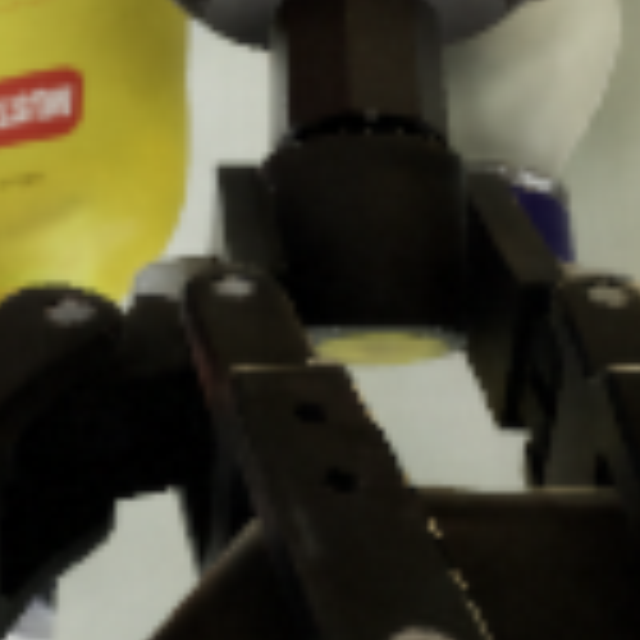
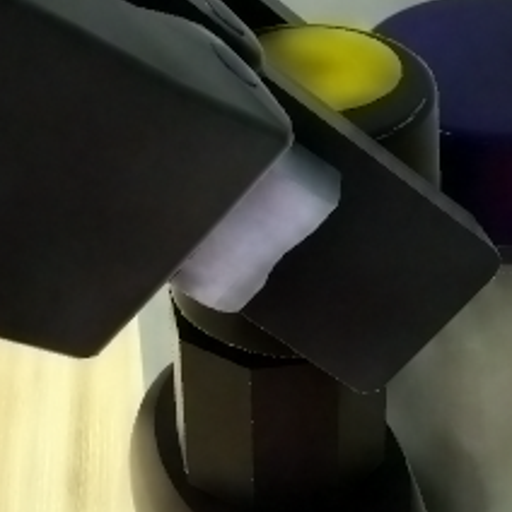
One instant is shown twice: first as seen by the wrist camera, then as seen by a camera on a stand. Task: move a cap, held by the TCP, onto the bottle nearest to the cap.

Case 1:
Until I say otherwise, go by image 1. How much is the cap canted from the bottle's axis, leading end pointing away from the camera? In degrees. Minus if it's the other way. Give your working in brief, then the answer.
If it were straight, the cap would be seen about 68° from end-on
It's seen about 69° from end-on
Its back end leans 69 - 68 = 1° farther from the camera, so its leading end points closer to the camera
Final answer: -1

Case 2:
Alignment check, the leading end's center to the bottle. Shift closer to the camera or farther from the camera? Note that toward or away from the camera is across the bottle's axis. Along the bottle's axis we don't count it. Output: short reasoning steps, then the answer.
Image 1: leading end at (358, 173), bottle at (359, 148)
Image 2: leading end at (305, 278), bottle at (276, 302)
Let g be the gap along the axis, d the offset away from image 1's camera, and s the offset to the right in image 1
s ≈ -0.4 mm
In image 1 it looks 3.7 mm out along the axis: 0.92 g + 0.4 d = 3.7
In image 2 it looks 3.4 mm across the axis (right is positive): 0.89 d - 0.45 s = 3.4
Solving: g = 2.4 mm, d = 3.6 mm
Final answer: Closer
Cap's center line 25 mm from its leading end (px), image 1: (367, 339)
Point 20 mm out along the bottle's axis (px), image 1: (366, 279)
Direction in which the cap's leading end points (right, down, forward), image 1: [0.00, -0.90, 0.44]
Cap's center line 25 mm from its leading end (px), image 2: (307, 89)
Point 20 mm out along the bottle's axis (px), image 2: (274, 156)
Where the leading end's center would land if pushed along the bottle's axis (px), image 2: (305, 295)
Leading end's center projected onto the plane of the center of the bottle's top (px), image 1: (357, 158)

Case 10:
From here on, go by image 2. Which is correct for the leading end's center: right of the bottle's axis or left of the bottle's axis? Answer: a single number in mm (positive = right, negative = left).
3.4

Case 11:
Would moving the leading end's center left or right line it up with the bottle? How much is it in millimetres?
Left, 3.4 mm
